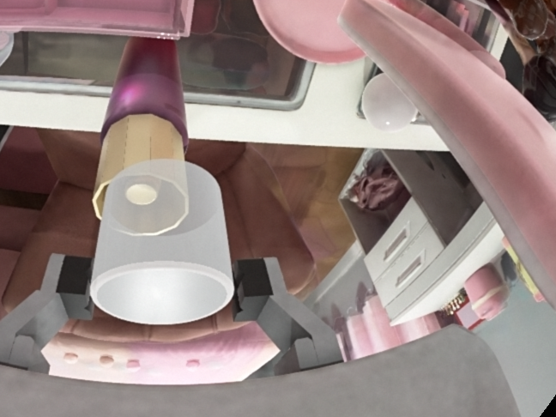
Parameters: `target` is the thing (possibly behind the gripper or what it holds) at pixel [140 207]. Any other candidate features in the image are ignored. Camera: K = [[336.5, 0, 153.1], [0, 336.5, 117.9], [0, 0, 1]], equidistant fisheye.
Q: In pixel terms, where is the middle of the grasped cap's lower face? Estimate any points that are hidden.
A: (163,201)

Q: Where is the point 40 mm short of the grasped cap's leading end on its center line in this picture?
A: (163,286)

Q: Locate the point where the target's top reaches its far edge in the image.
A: (141,236)

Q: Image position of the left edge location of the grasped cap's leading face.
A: (105,200)

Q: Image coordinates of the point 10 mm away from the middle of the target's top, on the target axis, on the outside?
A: (140,225)

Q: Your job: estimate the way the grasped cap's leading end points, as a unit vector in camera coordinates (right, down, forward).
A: [0.02, -0.56, 0.83]

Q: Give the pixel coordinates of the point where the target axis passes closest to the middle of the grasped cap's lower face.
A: (140,212)

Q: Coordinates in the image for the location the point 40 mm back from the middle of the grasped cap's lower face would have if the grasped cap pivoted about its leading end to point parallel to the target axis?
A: (165,285)

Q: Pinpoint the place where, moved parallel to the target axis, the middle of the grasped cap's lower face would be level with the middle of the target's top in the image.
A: (163,196)

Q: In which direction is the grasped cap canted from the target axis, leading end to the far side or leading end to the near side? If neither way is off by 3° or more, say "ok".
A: ok

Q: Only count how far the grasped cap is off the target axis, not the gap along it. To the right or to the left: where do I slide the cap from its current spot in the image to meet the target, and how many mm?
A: To the left, 9.7 mm

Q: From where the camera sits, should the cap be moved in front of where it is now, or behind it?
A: behind

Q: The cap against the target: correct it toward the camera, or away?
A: away
